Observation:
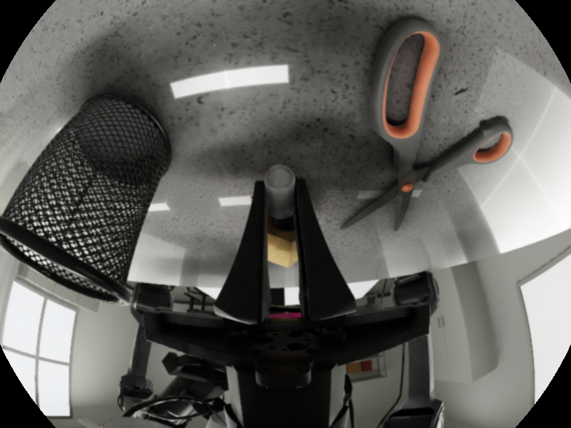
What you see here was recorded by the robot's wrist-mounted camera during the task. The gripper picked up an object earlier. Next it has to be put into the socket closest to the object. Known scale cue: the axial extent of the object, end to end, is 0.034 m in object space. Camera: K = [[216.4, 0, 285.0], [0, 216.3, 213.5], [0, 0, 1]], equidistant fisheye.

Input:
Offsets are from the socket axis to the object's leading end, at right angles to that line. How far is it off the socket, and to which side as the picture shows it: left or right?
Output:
4.3 mm to the left
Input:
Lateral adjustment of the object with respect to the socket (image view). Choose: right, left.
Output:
Right
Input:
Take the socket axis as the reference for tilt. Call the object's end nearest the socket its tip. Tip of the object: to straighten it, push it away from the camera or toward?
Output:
Toward
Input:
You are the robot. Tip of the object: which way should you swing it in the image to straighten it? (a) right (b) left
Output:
b
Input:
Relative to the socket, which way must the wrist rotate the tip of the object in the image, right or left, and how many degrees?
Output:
Left, 4 degrees
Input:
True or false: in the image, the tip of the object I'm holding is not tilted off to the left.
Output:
True
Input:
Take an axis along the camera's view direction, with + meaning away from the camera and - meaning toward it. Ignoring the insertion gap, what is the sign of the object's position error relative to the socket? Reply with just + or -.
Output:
+
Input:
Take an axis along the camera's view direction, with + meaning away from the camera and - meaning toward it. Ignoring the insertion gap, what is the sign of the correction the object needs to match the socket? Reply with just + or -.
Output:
-
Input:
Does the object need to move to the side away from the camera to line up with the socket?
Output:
No
